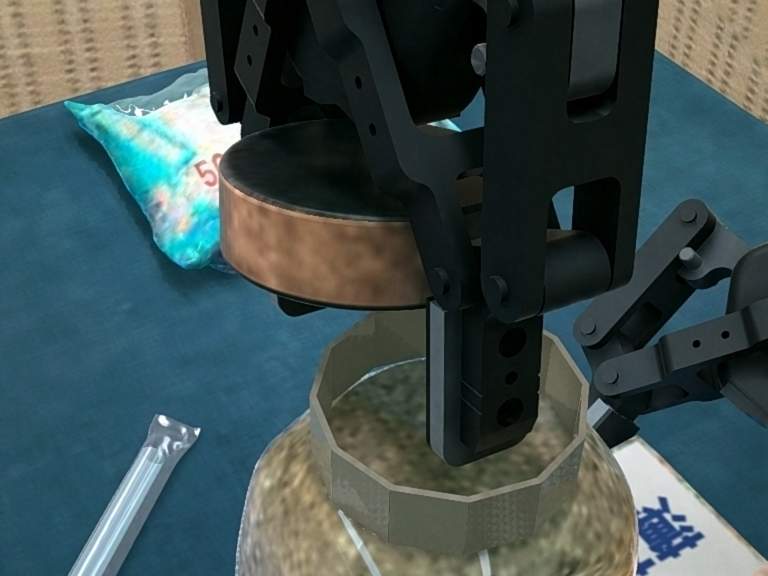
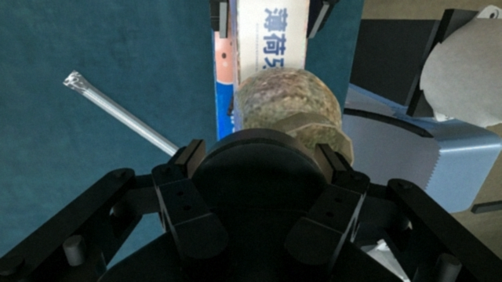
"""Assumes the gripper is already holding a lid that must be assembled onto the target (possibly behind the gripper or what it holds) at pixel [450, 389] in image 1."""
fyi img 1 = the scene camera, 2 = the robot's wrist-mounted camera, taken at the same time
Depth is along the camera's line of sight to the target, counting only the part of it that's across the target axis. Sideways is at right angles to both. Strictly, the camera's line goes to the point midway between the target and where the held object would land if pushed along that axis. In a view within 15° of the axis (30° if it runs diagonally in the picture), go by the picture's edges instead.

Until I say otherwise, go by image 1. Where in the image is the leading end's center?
(369, 248)
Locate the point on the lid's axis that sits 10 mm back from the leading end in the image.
(371, 206)
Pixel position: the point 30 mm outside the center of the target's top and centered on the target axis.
(459, 282)
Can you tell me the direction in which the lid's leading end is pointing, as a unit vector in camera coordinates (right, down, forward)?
[-0.04, 0.91, 0.42]
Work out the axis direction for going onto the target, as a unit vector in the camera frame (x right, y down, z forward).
[-0.02, 0.75, 0.66]
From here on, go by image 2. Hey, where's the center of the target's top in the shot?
(309, 167)
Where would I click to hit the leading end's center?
(258, 187)
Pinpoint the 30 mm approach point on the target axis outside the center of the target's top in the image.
(333, 200)
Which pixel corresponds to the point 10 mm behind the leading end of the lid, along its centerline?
(258, 197)
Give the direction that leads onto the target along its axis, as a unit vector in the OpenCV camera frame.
[-0.19, -0.45, 0.87]
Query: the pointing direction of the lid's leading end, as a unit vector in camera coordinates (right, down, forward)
[0.04, -0.30, 0.95]
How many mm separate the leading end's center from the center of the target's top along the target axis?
14 mm
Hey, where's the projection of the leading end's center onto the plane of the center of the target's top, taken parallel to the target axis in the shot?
(253, 172)
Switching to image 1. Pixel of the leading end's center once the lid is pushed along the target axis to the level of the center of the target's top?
(368, 295)
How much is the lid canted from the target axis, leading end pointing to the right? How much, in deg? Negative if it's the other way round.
-1
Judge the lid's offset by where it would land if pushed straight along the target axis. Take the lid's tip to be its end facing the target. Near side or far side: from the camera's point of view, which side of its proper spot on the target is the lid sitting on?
Far side
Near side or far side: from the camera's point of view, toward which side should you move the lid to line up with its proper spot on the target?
Near side
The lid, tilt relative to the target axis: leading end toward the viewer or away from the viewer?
Toward
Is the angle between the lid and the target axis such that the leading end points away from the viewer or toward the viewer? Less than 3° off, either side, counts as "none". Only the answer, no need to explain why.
Toward
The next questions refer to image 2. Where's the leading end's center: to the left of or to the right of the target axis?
Left
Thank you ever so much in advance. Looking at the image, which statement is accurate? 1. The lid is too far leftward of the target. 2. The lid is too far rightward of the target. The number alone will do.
1
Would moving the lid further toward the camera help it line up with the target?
No
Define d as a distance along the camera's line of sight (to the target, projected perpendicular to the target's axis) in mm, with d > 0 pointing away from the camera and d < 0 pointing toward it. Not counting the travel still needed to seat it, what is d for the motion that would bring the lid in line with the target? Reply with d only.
16
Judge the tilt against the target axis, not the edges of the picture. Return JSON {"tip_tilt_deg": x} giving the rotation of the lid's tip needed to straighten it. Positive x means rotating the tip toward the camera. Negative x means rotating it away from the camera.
{"tip_tilt_deg": 15}
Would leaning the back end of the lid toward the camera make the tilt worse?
Yes
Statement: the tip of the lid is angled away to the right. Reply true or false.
true
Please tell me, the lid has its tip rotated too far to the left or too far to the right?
Too far to the right.
